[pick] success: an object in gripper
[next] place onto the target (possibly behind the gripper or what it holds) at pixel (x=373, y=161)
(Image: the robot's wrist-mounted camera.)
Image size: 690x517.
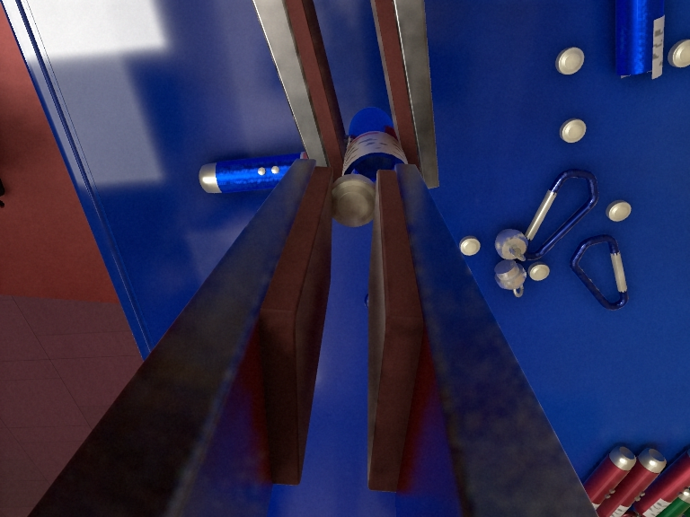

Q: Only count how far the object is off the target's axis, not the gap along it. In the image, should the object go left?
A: No
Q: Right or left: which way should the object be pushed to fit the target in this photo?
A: It should be pushed to the right.
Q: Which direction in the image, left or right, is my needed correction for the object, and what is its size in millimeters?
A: Right, 3.8 mm
